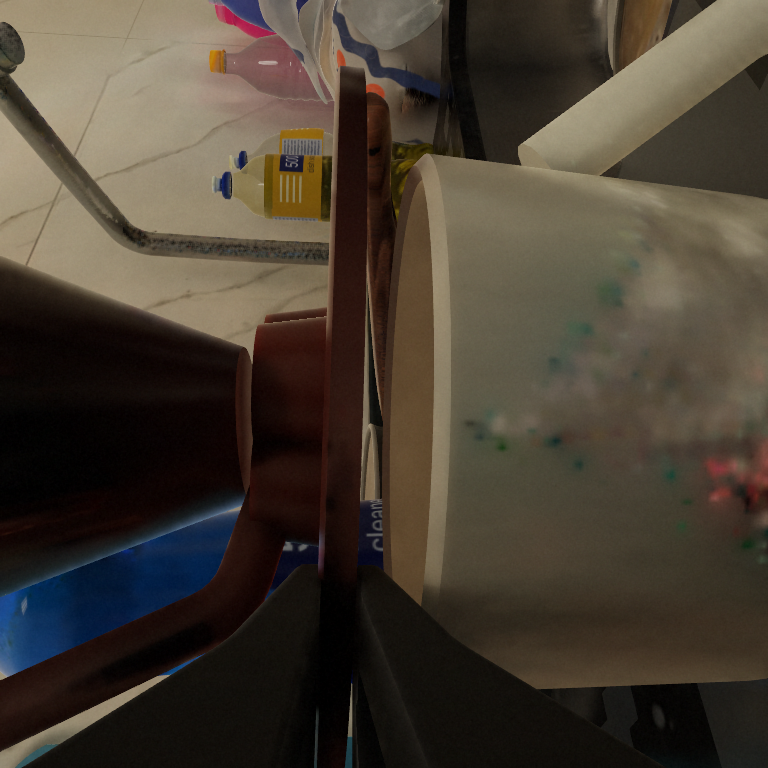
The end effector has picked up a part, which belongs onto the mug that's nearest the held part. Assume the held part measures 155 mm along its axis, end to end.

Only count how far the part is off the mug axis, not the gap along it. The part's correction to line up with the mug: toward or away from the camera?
Toward
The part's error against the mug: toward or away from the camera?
Away
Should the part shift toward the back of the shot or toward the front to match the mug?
Toward the front
